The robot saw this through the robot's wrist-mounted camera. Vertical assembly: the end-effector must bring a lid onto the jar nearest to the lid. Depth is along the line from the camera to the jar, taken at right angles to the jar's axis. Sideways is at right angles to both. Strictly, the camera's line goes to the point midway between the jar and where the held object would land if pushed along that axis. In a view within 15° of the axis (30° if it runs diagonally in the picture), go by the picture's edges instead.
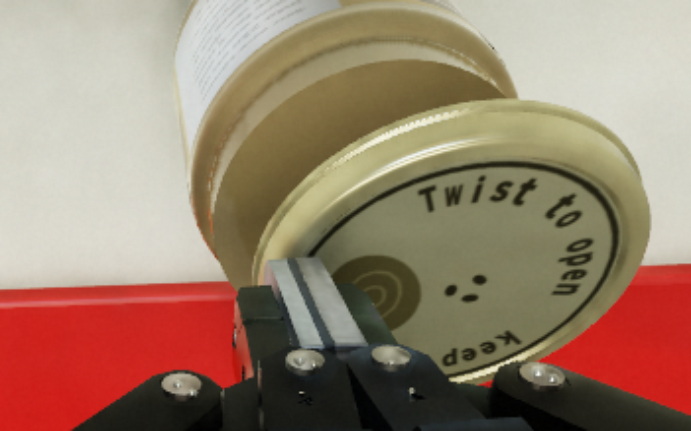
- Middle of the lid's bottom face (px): (435, 257)
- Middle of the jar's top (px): (368, 212)
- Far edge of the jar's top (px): (420, 315)
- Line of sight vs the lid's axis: 48 deg
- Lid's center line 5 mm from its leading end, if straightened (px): (442, 271)
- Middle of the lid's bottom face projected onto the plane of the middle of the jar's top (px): (414, 216)
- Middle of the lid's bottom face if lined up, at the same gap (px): (386, 253)

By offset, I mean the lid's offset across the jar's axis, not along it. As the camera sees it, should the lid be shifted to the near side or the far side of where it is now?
the near side

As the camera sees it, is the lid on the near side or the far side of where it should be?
the far side

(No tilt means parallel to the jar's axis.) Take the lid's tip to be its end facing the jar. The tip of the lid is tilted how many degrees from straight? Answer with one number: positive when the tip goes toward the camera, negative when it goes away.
+8°

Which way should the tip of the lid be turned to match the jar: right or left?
Left

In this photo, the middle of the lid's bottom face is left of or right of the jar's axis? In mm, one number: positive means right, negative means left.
+7.7
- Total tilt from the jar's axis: 9 deg
